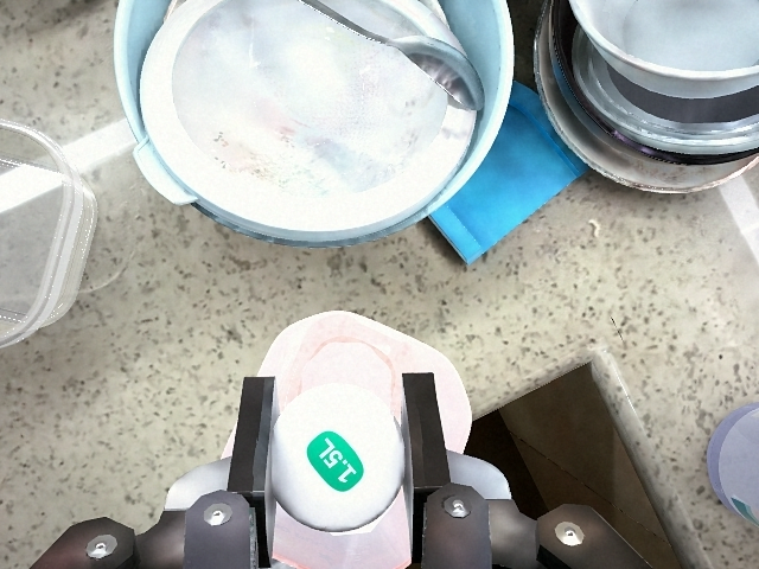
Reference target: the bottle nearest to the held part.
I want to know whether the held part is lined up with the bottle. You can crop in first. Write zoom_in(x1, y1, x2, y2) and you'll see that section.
zoom_in(200, 209, 560, 569)
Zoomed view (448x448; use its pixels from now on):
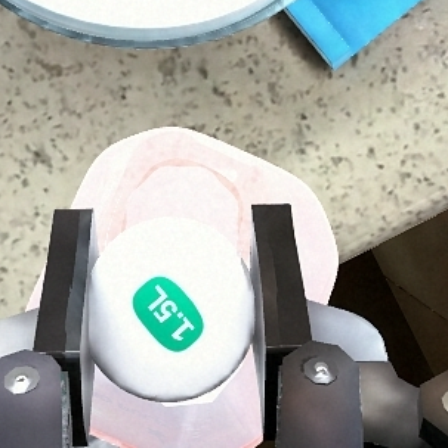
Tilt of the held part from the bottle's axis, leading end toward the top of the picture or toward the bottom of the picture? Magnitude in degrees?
2° down
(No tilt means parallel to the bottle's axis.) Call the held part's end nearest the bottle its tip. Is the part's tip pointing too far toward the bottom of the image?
Yes
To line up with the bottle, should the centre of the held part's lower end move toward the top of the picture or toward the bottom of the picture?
down
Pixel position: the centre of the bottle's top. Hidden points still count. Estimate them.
(184, 347)
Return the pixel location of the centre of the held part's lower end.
(171, 299)
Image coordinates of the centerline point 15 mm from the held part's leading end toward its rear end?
(169, 310)
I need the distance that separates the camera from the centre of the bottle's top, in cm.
21.0 cm
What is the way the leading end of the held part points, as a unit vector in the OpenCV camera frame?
[-0.04, 0.08, 1.00]
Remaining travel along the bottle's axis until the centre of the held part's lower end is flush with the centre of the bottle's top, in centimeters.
Unclear when looking along the axis: about 0.30 to 2.50 cm. A side view would help.
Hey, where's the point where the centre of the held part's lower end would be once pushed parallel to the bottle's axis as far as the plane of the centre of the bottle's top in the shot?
(172, 281)
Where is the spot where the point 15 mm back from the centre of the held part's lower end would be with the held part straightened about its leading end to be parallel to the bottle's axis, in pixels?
(170, 313)
